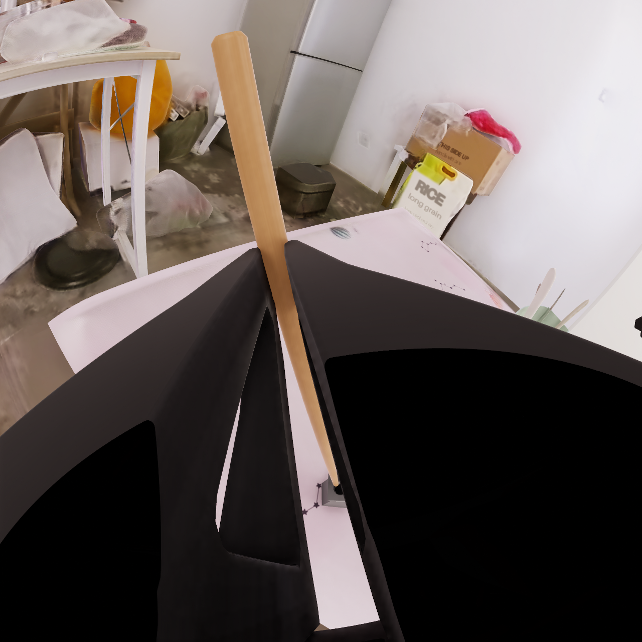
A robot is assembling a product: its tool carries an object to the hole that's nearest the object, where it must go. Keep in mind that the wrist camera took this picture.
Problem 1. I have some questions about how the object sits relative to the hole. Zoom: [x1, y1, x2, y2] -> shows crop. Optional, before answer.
[280, 430, 380, 530]
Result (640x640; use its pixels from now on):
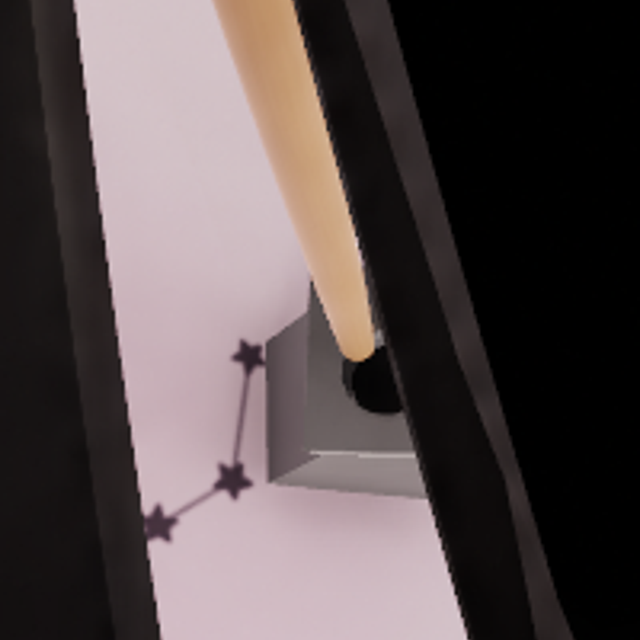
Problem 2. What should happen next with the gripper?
Swing the object's rear end 10° toward the bottom of the picture, pivoting on its leading end. Shift the object 3.2 mm to the right and 3.0 mm toward the bottom of the picture. Then push it straight in.
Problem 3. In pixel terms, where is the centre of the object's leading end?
(358, 347)
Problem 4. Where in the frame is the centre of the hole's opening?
(386, 372)
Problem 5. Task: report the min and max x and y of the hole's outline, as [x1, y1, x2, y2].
[342, 330, 430, 414]
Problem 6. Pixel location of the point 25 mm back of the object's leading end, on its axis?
(342, 294)
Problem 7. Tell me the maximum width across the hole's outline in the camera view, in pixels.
89
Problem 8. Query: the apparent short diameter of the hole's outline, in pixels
84
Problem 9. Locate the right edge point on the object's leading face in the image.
(375, 346)
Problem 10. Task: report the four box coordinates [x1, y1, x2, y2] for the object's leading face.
[341, 331, 375, 363]
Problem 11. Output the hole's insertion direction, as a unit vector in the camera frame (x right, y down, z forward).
[0.09, 0.54, 0.83]
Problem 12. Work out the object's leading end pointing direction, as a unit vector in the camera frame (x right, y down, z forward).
[0.11, 0.68, 0.73]
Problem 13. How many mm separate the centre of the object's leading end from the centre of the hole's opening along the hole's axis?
Hard to tell when looking along the axis: about 0 to 16 mm. A side view would settle it.
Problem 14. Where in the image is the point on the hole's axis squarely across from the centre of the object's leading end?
(385, 371)
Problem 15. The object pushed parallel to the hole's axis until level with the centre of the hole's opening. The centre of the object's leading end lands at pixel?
(358, 348)
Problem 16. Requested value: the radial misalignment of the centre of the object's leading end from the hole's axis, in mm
4.4
